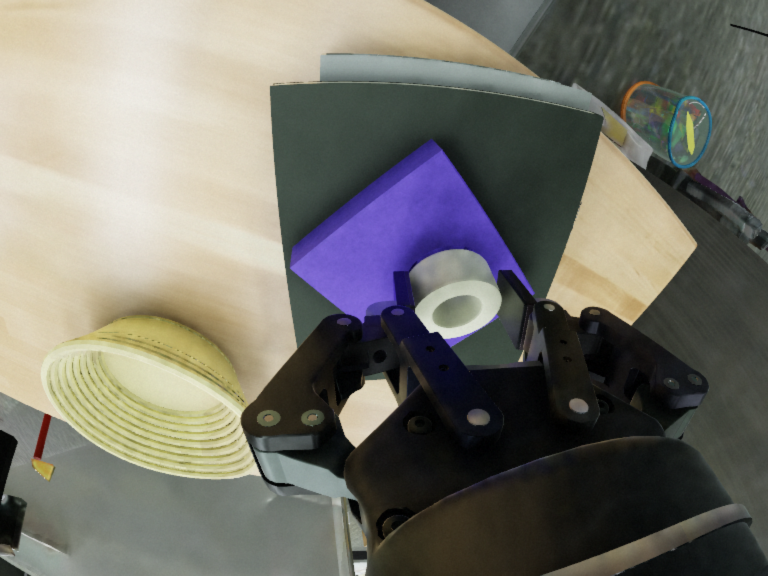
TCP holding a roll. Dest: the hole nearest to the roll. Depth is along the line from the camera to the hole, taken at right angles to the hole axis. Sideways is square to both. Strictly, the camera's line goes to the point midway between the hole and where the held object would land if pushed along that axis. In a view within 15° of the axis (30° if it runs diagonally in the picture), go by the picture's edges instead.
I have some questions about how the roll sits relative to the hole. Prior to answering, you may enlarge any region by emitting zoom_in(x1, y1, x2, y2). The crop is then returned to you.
zoom_in(330, 150, 530, 350)
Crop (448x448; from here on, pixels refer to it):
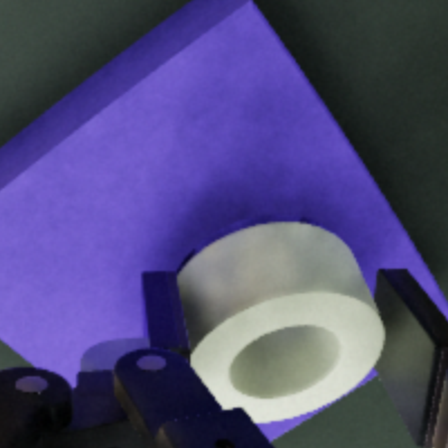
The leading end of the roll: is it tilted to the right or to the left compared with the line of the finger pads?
Left
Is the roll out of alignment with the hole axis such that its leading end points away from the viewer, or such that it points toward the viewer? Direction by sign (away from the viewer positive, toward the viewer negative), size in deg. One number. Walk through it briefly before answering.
Leading end at (262, 293)
20 mm back along its center line: (286, 364)
If it were straight, that would be at (288, 353)
The difference has a component of 11.0 px away from the viewer
At about 3.39 px/mm, that's 11.0 / 3.39 = 3.2 mm
Its rear end leans asin(3.2 / 20) = 9° that way, so its leading end points toward the viewer
Answer: -9
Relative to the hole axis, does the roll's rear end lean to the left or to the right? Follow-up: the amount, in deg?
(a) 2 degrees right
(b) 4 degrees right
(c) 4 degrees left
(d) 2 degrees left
c
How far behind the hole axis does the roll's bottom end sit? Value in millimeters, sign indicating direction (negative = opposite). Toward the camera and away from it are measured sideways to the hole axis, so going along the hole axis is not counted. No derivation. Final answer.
-8.3
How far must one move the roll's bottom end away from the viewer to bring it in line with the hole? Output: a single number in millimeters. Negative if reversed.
8.3
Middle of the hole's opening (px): (262, 297)
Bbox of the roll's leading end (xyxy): [165, 220, 355, 355]
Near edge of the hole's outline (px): (229, 224)
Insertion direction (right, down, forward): [-0.13, -0.62, 0.78]
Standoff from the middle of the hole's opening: 8.1 mm
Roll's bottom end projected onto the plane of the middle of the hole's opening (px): (253, 272)
